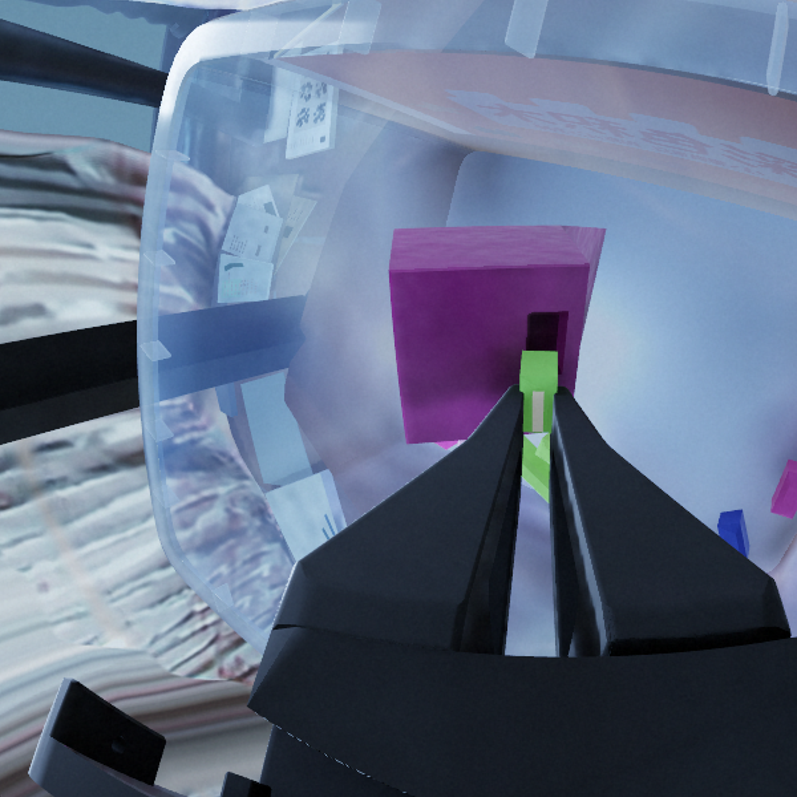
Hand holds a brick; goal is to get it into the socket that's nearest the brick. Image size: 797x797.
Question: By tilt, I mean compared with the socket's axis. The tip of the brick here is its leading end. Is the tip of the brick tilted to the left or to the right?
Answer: The tip is tilted to the right.
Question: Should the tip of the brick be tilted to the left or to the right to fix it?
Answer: The tip should be tilted to the left.
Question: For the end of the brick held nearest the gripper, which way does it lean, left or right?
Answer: left
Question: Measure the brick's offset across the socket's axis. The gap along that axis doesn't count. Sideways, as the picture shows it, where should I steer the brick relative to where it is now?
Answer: Further right
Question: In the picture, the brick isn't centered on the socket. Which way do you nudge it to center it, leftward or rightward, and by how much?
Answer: Rightward, 4 mm
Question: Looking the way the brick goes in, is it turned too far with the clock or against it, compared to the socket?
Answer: Against it
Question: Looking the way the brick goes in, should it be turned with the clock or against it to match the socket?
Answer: With it
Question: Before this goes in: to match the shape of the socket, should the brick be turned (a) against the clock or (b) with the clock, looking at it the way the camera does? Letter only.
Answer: b
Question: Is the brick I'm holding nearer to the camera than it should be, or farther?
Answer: It's farther than it should be.
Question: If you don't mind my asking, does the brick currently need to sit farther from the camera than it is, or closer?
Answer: closer
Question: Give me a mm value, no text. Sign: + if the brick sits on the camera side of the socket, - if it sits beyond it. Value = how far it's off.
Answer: -6
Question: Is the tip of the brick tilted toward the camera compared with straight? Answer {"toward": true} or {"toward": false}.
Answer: {"toward": false}
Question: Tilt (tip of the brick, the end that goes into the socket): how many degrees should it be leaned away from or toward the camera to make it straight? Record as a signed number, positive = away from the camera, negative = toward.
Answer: -4°
